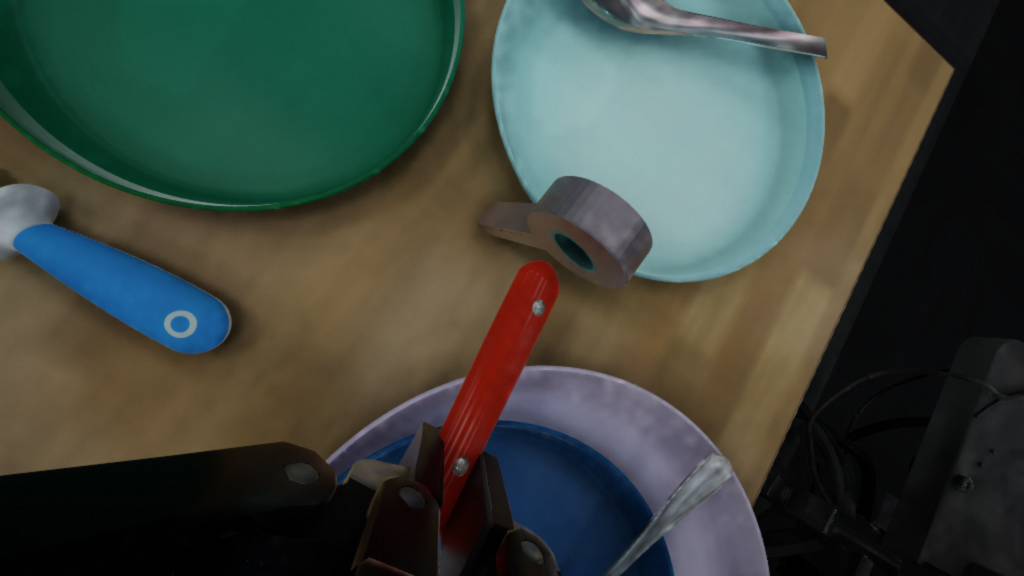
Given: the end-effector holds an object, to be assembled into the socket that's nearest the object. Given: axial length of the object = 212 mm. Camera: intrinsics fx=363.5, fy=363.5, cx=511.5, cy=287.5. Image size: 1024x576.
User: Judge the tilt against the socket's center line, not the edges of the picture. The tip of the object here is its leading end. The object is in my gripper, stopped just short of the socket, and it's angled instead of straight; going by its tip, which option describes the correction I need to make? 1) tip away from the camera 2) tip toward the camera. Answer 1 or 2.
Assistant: 2
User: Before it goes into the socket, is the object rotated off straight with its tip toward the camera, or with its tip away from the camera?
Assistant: It's rotated with its tip away from the camera.
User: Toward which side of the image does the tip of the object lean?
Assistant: Left
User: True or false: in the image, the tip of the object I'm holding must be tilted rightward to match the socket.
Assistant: True
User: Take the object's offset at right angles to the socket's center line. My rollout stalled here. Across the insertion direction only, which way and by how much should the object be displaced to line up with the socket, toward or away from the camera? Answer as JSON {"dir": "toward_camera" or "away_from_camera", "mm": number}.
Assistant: {"dir": "toward_camera", "mm": 2}
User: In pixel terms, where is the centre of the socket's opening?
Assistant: (574, 252)
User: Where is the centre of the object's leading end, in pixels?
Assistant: (548, 263)
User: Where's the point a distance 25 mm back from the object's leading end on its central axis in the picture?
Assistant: (515, 327)
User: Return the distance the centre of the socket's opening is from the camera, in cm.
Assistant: 12.5 cm
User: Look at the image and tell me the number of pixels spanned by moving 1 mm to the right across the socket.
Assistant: 3.0
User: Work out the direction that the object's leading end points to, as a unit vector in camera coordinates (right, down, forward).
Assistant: [0.45, -0.85, 0.28]
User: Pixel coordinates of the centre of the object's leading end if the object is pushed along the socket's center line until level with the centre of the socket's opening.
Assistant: (562, 245)
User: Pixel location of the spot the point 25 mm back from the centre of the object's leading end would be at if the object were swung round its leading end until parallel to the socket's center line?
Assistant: (503, 321)
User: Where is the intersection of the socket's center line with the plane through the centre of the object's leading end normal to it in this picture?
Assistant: (560, 270)
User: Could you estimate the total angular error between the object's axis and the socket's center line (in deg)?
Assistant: 11.9°
